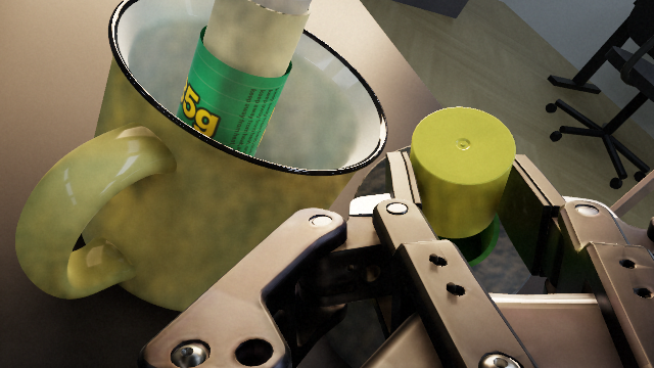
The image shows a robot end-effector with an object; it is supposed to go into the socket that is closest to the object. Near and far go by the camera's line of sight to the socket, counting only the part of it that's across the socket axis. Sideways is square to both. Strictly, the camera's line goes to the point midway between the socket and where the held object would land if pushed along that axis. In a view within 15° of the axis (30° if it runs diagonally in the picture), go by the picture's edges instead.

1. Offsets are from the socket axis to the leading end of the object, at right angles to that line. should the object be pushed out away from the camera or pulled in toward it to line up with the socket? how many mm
pulled in toward the camera, 2 mm
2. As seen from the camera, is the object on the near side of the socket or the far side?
far
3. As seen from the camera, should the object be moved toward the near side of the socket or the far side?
near
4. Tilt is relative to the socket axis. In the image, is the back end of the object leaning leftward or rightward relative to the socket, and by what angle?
Leftward, 6°
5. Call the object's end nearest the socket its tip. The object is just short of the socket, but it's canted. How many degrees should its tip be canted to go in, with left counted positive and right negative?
+6°
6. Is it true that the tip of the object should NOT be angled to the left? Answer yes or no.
no
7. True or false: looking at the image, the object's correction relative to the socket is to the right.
True
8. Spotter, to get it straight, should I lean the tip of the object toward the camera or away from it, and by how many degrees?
Away from the camera, 4°
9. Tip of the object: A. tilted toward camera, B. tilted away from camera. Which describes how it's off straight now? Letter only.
A
